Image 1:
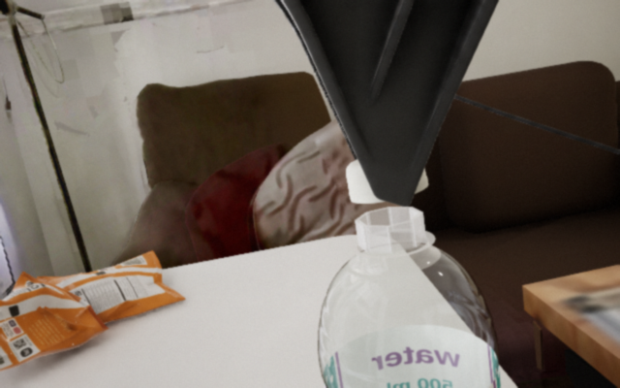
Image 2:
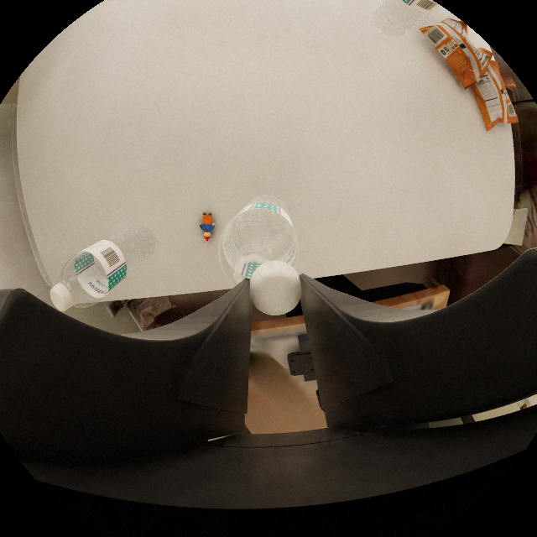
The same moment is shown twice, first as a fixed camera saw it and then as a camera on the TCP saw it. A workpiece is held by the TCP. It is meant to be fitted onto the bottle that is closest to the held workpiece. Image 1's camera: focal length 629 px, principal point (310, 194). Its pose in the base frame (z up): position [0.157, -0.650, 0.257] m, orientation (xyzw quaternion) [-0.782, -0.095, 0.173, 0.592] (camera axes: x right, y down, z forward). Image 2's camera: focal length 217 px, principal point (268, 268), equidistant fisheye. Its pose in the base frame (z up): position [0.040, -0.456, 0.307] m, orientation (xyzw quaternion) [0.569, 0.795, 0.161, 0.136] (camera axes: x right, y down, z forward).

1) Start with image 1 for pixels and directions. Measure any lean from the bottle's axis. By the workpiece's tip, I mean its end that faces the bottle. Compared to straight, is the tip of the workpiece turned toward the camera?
Yes
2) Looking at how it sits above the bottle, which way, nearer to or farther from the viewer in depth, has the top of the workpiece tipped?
Away from the viewer
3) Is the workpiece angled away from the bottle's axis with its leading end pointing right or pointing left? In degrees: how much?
4 deg right
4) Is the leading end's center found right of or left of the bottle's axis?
right
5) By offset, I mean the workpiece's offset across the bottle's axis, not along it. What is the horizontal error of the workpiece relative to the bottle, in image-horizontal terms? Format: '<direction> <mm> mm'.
right 1.4 mm
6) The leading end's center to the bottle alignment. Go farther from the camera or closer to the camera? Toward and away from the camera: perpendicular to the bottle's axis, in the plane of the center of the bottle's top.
closer
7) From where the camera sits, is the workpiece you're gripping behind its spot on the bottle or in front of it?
Behind
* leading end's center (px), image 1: (389, 191)
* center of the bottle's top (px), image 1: (388, 216)
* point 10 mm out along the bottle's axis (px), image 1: (384, 188)
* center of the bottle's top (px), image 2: (252, 277)
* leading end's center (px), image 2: (275, 284)
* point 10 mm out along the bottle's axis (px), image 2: (250, 285)
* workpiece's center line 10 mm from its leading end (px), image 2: (275, 292)
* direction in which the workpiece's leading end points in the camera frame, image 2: [-0.01, -0.35, 0.94]
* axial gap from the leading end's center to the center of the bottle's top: 5.2 mm
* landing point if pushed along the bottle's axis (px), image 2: (275, 280)
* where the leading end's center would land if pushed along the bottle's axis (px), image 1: (390, 205)
